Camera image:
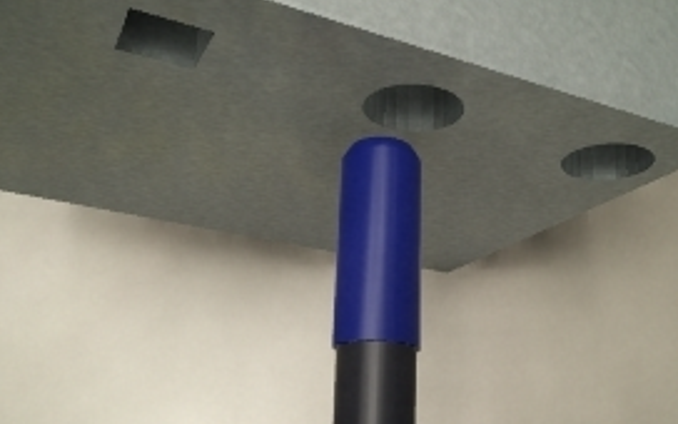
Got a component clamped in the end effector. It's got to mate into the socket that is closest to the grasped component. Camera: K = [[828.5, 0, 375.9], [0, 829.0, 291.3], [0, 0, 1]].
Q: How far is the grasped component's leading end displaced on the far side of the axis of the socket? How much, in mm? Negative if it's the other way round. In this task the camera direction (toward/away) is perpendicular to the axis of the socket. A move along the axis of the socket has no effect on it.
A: -5.3
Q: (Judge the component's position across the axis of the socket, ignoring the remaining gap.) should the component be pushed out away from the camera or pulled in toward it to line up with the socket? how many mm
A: pushed out away from the camera, 5.3 mm
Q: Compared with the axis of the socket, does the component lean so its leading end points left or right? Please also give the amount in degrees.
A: left, 1 degree
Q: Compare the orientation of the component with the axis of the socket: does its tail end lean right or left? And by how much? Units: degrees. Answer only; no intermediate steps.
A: right, 1 degree
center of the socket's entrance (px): (413, 109)
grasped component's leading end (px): (381, 150)
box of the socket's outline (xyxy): [362, 84, 464, 132]
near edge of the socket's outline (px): (415, 83)
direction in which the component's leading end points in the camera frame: [0.03, -0.97, 0.26]
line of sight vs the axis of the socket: 63 degrees
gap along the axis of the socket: 9.2 mm
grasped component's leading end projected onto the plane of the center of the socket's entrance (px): (384, 90)
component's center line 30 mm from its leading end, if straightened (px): (372, 364)
